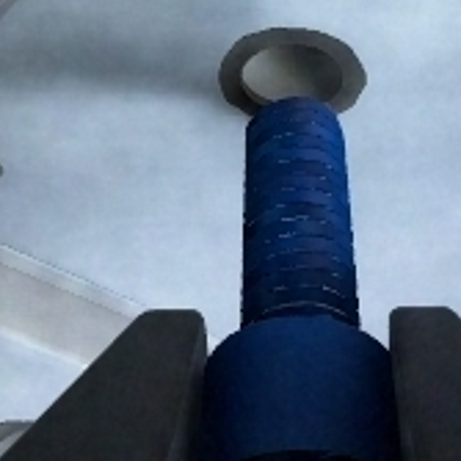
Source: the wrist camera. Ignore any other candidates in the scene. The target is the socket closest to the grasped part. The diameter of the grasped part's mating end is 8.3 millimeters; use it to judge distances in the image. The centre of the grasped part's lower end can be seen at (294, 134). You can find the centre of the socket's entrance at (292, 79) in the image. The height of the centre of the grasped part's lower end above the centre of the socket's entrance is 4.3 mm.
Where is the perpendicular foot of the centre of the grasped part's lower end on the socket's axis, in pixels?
(293, 120)

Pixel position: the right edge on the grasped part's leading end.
(344, 133)

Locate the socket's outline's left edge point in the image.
(240, 79)

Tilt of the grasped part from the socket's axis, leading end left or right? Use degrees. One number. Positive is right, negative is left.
0

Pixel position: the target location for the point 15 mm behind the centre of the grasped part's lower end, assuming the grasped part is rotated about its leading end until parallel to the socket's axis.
(300, 316)

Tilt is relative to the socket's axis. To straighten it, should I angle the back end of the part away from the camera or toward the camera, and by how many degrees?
Away from the camera, 8 degrees

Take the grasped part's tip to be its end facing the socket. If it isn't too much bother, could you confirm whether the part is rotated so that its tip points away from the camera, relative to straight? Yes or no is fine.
Yes

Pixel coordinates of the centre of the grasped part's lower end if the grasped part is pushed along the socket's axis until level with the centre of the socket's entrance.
(293, 92)

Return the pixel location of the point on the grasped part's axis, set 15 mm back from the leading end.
(298, 298)

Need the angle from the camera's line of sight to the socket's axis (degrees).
50

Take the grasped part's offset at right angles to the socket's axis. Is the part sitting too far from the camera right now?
Yes
